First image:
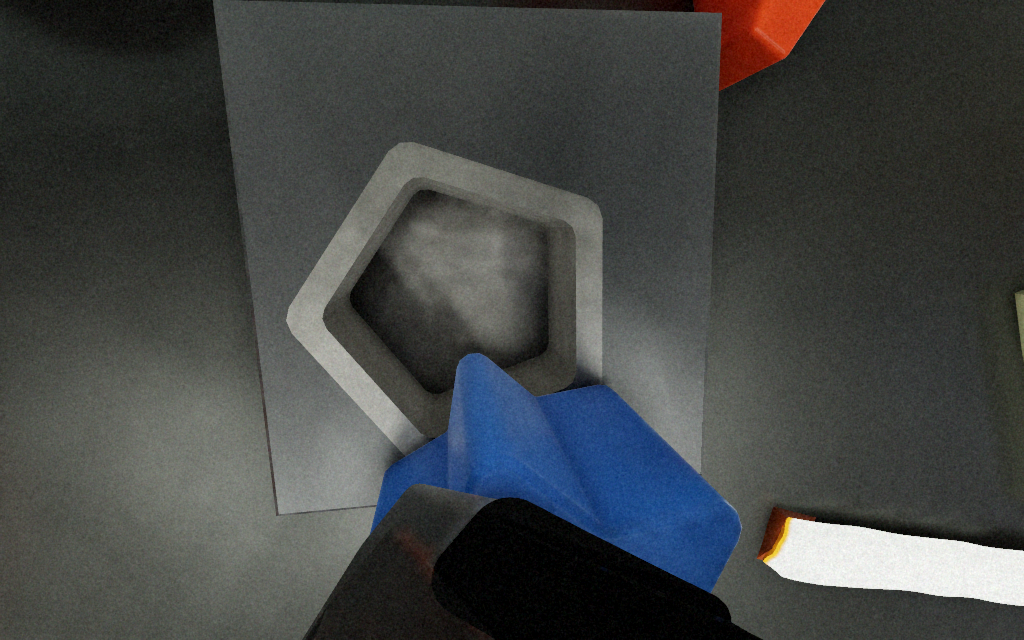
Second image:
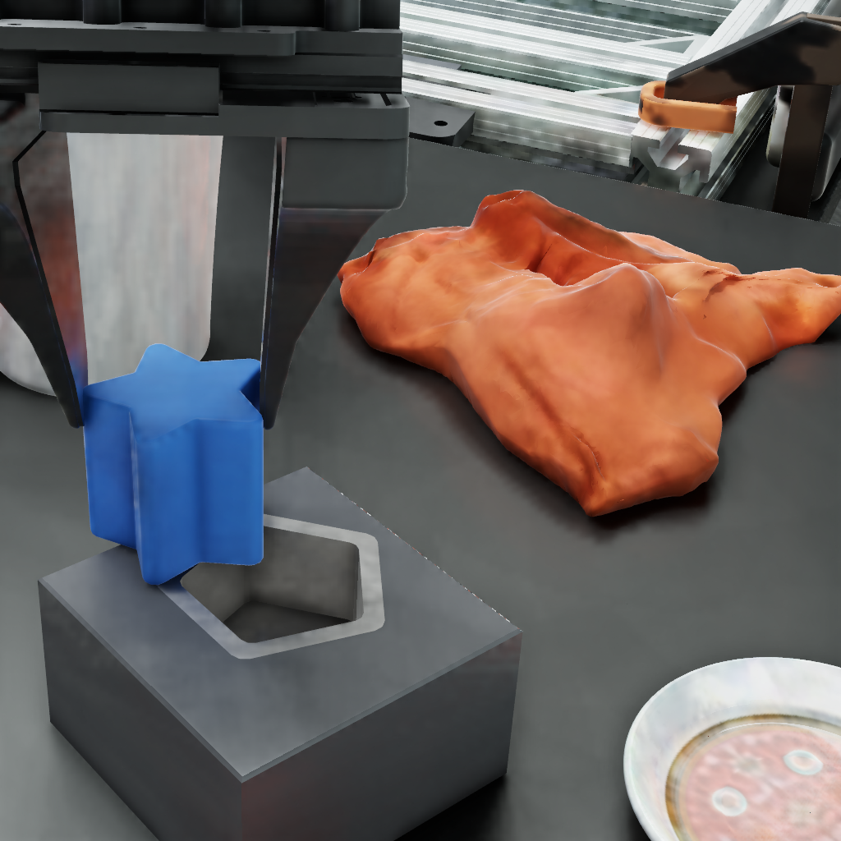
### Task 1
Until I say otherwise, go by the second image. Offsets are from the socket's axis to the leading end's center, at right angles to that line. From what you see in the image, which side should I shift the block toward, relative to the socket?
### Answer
The right
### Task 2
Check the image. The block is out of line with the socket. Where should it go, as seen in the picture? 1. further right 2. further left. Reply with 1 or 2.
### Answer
1
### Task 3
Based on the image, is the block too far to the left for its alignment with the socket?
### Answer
Yes
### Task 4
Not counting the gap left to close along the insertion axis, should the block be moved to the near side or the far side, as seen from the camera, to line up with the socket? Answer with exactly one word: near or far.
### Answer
near
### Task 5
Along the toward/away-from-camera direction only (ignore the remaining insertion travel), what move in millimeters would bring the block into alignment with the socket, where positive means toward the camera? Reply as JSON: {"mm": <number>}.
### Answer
{"mm": 19.0}
